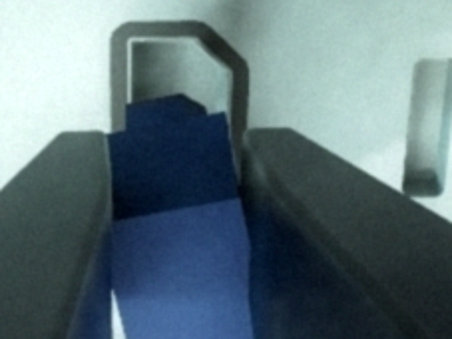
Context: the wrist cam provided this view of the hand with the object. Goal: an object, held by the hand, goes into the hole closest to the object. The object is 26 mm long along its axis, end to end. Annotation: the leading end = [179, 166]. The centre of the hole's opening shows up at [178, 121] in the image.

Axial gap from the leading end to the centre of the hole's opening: 5.5 mm
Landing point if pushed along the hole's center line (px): [176, 142]
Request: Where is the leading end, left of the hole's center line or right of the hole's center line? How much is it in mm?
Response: Left, 0.5 mm
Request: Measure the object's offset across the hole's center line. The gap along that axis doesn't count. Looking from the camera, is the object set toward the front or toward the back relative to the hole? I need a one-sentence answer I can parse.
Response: It is set toward the back.
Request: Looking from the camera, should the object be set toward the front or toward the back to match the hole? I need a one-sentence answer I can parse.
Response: It should be set toward the front.
